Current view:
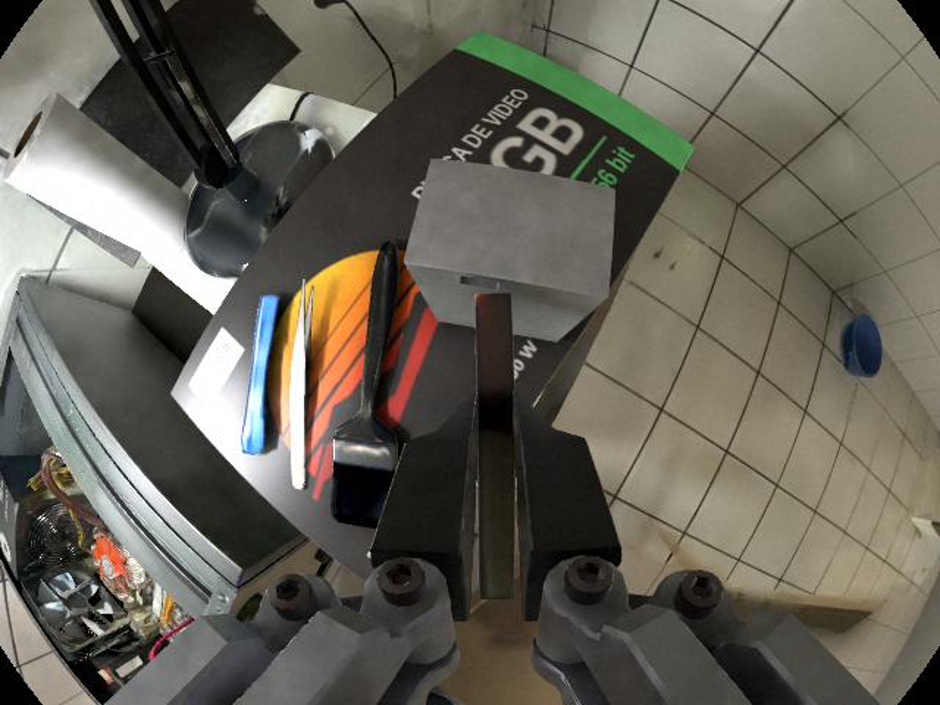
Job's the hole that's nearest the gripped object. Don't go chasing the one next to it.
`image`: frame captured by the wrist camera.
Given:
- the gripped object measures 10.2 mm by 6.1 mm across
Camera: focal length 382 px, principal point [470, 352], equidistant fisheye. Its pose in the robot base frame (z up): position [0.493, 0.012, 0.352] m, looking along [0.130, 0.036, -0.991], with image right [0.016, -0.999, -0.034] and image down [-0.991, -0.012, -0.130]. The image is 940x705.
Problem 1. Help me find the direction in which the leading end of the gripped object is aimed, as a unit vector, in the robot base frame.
[1.00, 0.03, 0.00]

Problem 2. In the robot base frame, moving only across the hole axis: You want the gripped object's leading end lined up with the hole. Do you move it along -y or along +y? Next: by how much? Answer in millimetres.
+y, 4.8 mm

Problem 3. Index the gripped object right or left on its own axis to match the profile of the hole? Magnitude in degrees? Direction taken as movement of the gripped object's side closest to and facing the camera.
right, 1°

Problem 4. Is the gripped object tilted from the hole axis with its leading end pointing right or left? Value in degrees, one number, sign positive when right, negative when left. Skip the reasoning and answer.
-11

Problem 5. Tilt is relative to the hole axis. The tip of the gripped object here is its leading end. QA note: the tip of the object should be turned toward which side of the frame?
Right

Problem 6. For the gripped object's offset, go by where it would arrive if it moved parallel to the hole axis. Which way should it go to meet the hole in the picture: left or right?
Left

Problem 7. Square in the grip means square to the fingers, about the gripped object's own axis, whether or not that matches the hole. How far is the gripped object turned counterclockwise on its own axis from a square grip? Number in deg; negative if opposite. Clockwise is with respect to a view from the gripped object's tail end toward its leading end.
-1

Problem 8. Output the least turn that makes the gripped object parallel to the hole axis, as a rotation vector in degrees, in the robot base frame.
[0, 0, -11]

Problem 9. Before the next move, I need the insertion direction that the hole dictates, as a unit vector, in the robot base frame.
[0.99, -0.17, 0.00]

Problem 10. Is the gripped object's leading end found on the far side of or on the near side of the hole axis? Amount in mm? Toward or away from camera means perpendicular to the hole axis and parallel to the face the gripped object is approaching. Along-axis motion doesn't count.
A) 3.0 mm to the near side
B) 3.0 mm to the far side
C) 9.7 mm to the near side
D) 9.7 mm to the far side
A

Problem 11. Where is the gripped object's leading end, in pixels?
[493, 295]

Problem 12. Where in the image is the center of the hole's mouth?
[478, 282]

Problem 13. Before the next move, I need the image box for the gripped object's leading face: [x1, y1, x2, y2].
[474, 291, 511, 298]

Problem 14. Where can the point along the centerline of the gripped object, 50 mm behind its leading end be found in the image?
[496, 475]

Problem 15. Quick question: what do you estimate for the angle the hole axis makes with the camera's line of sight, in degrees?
72°

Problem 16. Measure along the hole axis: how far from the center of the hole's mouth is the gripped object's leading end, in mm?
3.8 mm

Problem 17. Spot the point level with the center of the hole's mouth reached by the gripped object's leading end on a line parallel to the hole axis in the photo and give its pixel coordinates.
[495, 282]

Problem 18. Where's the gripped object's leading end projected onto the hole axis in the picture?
[476, 295]
